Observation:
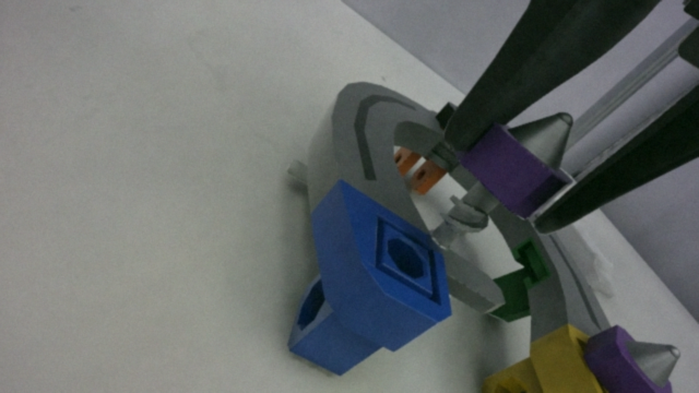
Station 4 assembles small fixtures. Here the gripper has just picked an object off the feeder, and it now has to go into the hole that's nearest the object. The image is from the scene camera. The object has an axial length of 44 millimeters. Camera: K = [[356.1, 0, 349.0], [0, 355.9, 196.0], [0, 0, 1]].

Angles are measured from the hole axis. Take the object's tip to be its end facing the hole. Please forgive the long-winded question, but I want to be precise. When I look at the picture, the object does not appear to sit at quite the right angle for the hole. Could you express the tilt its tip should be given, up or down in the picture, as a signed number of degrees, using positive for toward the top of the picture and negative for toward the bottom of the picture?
+4°

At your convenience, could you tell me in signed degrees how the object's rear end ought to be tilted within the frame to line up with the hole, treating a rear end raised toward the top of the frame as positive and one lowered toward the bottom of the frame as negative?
-4°

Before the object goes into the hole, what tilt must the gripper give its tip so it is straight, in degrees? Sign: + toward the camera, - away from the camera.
-2°

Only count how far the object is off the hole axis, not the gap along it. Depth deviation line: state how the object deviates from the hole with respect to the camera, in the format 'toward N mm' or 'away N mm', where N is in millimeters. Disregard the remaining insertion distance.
away 7.9 mm
